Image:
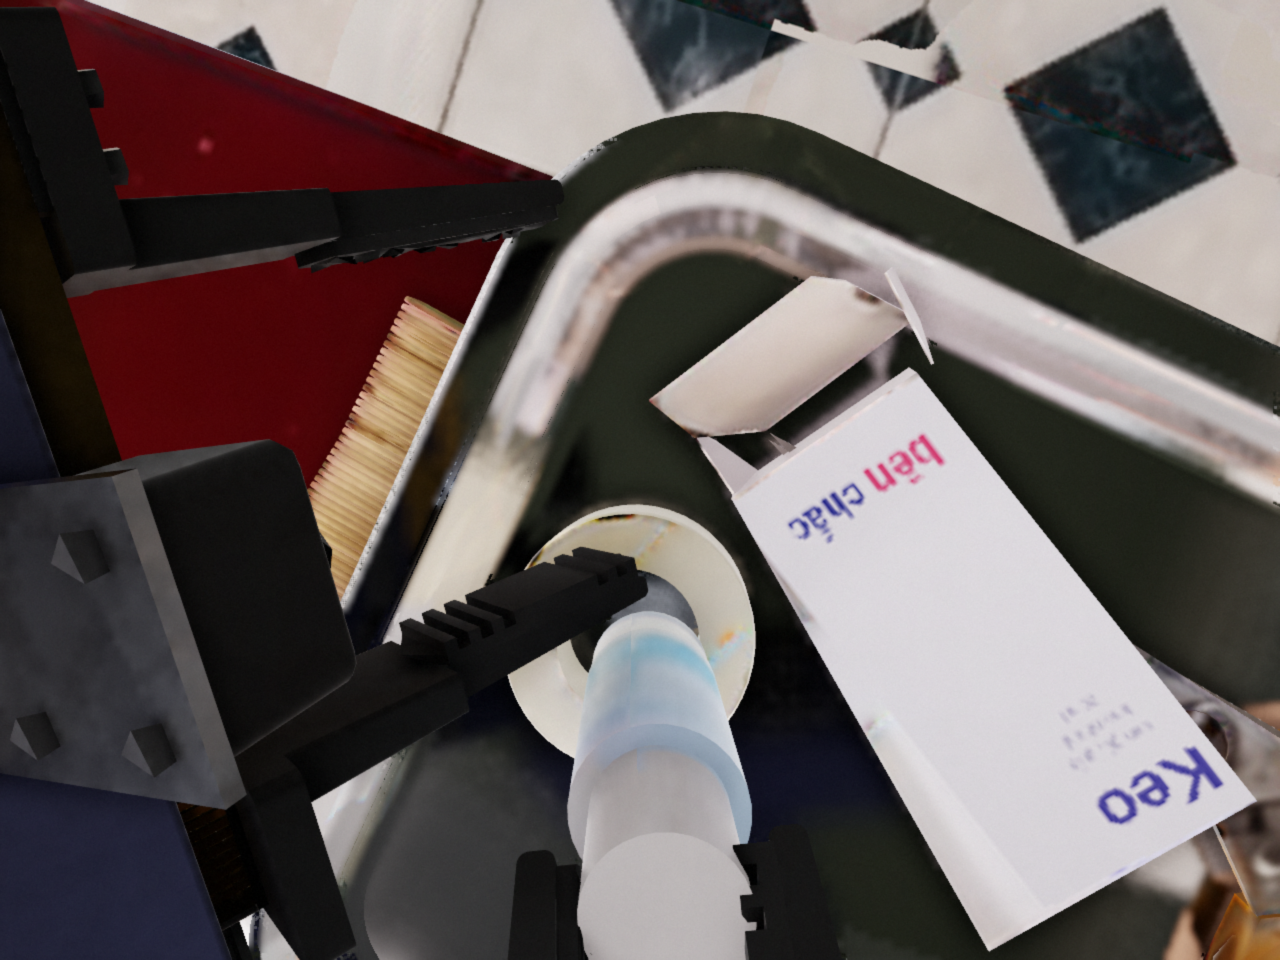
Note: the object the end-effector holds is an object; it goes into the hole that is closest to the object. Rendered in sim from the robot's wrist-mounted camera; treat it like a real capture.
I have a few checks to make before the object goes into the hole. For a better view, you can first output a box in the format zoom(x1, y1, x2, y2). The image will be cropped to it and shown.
zoom(420, 450, 850, 880)
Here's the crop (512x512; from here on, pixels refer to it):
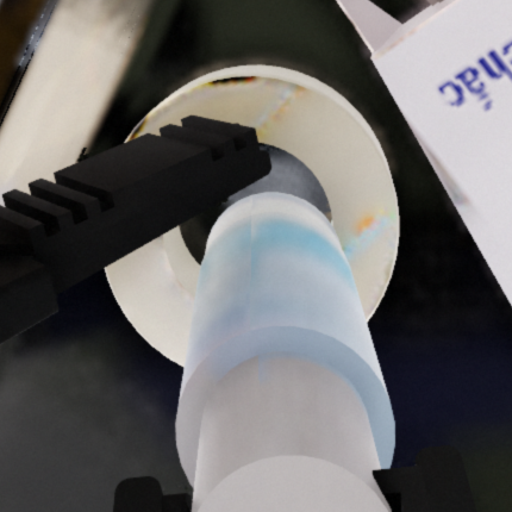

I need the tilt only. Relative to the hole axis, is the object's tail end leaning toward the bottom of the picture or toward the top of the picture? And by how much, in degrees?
down, 1°

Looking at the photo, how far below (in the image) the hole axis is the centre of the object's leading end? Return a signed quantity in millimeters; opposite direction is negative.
4.0

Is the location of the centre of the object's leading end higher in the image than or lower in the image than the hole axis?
lower

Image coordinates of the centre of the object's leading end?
(273, 259)

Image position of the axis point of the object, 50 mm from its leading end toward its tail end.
(281, 383)

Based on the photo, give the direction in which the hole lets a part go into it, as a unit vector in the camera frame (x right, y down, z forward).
[0.06, -0.06, 1.00]

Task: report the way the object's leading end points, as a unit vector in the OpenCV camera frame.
[-0.01, -0.07, 1.00]

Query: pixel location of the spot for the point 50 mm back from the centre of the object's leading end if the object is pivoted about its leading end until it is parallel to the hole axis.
(251, 378)

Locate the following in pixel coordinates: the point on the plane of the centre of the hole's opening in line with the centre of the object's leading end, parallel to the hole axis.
(274, 255)
